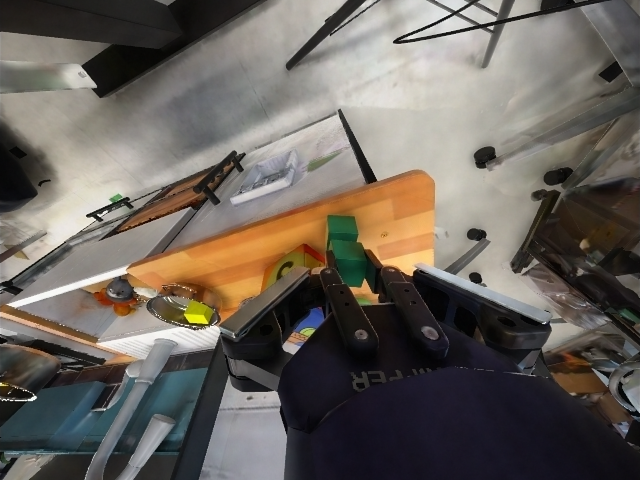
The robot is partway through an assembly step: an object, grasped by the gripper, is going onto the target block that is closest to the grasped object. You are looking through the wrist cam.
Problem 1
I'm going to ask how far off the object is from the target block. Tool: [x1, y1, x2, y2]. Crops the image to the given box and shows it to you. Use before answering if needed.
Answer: [290, 210, 390, 310]
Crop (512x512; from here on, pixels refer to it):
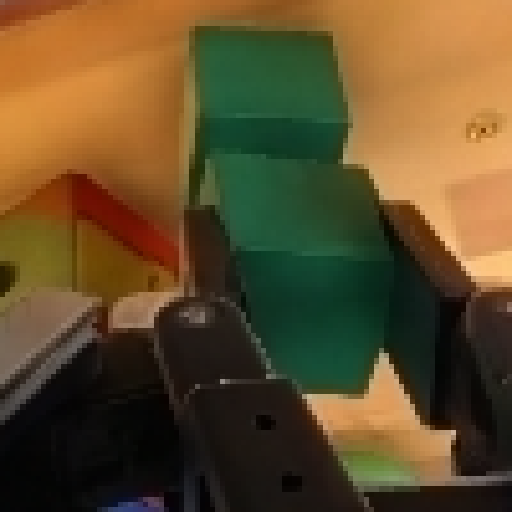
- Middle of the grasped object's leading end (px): (270, 223)
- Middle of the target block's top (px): (263, 175)
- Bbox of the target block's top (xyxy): [182, 113, 353, 230]
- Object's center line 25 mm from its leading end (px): (297, 311)
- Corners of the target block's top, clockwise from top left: (196, 113), (353, 121), (324, 230), (182, 223)
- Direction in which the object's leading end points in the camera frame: [-0.08, -0.52, 0.85]
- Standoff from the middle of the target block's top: 13.2 mm
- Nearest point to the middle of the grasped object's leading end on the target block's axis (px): (270, 223)
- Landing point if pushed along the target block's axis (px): (264, 175)
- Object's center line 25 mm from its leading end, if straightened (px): (284, 331)

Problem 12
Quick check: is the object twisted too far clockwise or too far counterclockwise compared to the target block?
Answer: clockwise

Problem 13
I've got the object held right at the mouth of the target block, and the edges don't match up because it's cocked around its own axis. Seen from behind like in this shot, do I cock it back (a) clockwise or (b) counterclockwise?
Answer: b

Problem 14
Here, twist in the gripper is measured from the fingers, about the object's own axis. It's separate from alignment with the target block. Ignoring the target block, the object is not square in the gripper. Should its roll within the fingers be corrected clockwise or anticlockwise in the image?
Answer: Anticlockwise

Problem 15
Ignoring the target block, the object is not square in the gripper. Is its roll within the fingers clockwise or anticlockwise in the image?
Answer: Clockwise

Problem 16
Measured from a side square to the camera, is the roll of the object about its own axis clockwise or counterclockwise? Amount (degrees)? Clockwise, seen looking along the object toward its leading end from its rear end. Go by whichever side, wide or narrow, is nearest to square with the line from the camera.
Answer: Clockwise, 27°

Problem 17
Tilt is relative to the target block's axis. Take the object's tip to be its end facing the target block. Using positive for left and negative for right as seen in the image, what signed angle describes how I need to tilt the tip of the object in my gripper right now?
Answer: -6°

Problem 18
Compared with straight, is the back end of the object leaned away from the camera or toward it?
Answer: Toward the camera

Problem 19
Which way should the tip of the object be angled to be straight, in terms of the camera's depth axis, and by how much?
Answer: Toward the camera, 10°
